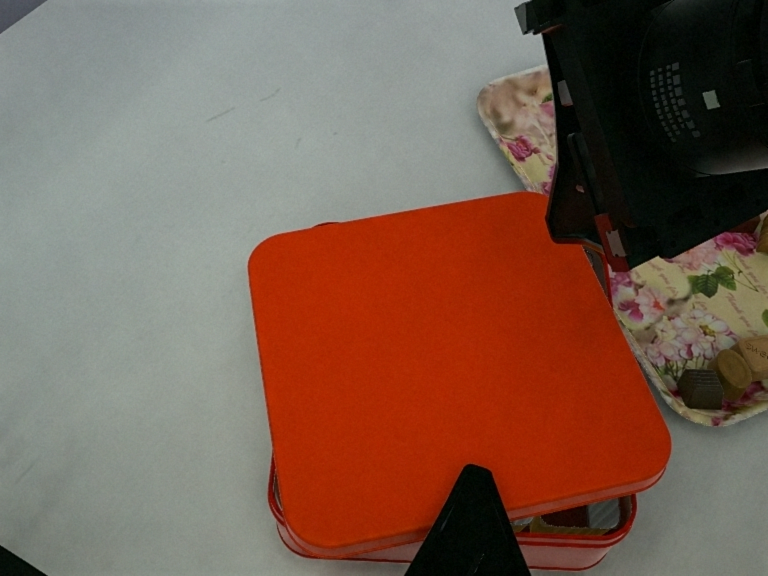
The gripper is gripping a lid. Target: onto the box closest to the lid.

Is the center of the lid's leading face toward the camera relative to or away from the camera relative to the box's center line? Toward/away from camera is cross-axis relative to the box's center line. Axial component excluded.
toward
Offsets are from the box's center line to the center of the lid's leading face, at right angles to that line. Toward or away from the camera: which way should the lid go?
Away from the camera
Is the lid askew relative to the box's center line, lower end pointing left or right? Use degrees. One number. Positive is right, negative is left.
3.4
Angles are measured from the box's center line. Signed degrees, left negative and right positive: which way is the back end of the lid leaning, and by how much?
-3.4°
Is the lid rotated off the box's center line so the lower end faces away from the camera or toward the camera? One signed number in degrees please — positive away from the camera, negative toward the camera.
-4.9
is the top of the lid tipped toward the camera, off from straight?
no
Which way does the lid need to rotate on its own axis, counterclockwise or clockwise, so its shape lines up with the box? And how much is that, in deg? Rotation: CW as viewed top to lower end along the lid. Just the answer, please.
14.7° clockwise
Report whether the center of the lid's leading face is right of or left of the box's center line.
left
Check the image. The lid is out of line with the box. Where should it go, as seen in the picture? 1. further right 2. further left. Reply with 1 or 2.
1
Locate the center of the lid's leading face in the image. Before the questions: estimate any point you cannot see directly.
[441, 355]
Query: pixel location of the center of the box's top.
[452, 363]
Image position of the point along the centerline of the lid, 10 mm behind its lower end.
[441, 345]
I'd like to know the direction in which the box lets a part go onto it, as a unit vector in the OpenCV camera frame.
[-0.02, 0.53, 0.85]
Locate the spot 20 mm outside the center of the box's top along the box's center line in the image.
[455, 346]
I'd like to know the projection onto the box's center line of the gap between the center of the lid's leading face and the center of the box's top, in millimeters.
12
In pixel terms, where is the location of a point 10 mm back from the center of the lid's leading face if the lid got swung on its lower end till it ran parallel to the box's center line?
[442, 346]
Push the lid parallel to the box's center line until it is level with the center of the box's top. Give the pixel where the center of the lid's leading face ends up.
[439, 365]
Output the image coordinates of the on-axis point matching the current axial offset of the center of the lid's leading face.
[454, 352]
